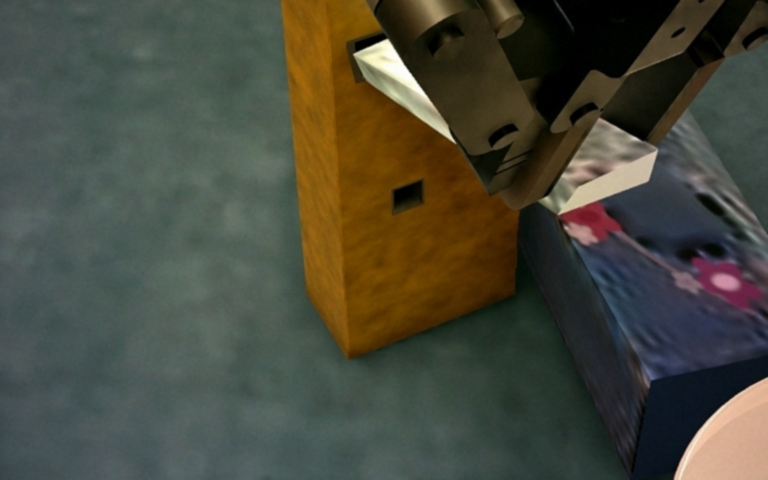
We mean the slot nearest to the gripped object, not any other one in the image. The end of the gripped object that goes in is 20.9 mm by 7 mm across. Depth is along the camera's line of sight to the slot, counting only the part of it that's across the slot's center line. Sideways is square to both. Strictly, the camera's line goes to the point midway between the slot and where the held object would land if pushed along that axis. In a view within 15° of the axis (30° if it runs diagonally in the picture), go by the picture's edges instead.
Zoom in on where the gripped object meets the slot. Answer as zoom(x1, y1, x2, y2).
zoom(230, 0, 490, 260)
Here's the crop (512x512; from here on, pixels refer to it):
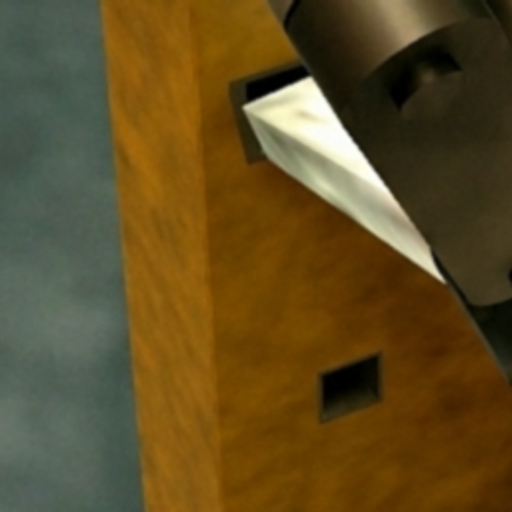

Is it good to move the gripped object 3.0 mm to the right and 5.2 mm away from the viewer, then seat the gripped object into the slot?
No. Swing the gripped object's tail end 12.1° to the left and 10.5° away from the viewer, pivoting on its leading end. Then make that move, and slide it straight in.

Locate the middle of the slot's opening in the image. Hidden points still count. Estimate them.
[345, 89]

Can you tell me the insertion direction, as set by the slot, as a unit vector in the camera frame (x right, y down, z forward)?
[-0.44, -0.64, 0.63]

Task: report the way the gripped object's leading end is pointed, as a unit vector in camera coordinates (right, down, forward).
[-0.51, -0.40, 0.76]

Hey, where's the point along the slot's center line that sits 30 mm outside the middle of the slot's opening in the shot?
[468, 242]
